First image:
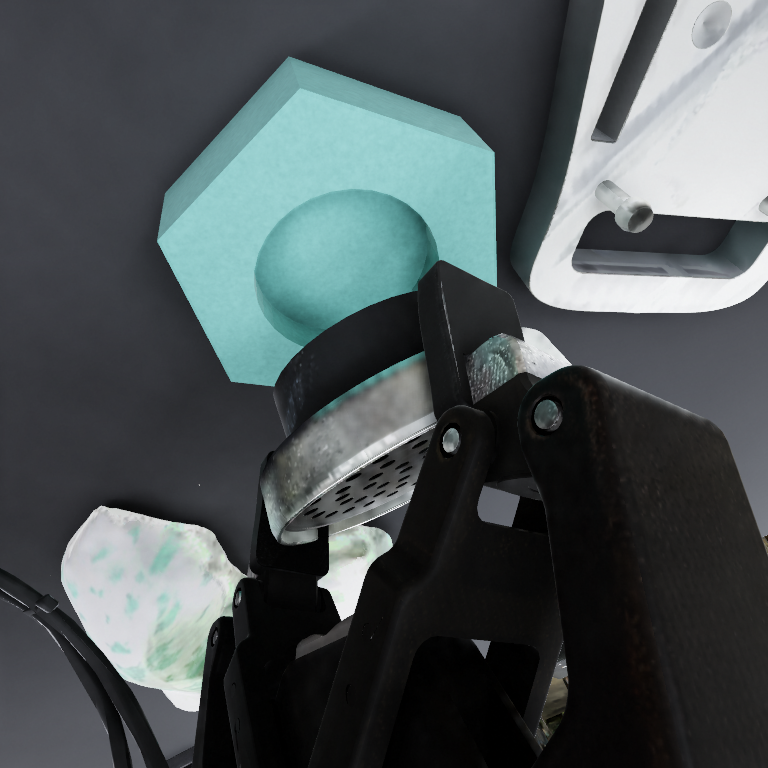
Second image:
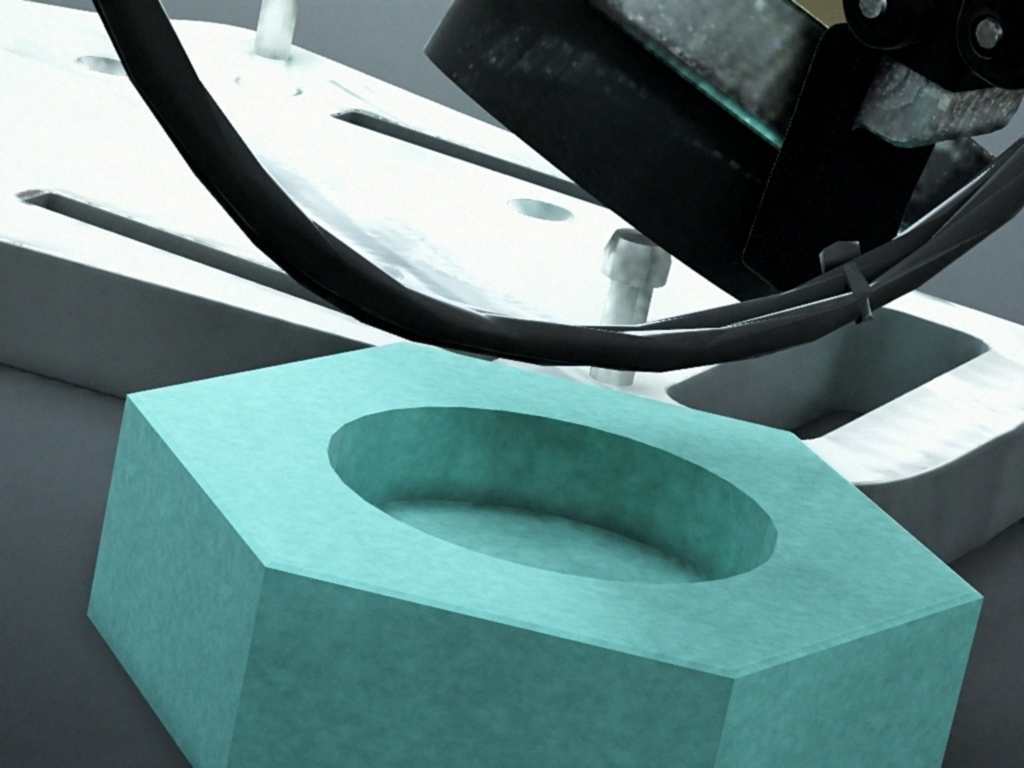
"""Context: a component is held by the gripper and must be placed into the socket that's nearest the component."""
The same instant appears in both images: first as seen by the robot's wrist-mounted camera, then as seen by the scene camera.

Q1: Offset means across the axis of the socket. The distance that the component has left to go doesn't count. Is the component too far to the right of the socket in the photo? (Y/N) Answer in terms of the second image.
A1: N

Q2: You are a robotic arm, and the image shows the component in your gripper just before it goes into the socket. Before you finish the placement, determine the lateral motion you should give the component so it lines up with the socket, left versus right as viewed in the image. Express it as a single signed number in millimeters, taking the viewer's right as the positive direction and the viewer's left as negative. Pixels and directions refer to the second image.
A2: +3 mm

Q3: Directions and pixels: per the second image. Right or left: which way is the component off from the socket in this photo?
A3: It's off to the left.

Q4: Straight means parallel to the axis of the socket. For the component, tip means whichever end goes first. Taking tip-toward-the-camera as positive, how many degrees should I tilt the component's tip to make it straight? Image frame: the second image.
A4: -11.1 degrees

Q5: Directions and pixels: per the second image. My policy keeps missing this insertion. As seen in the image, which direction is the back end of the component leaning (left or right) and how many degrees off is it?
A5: Right, 25.0 degrees

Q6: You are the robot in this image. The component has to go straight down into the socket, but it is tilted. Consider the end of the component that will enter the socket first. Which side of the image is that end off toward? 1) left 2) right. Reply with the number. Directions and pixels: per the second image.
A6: 1

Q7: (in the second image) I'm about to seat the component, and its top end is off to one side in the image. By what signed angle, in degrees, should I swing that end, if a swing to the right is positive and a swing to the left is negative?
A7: -25.0°
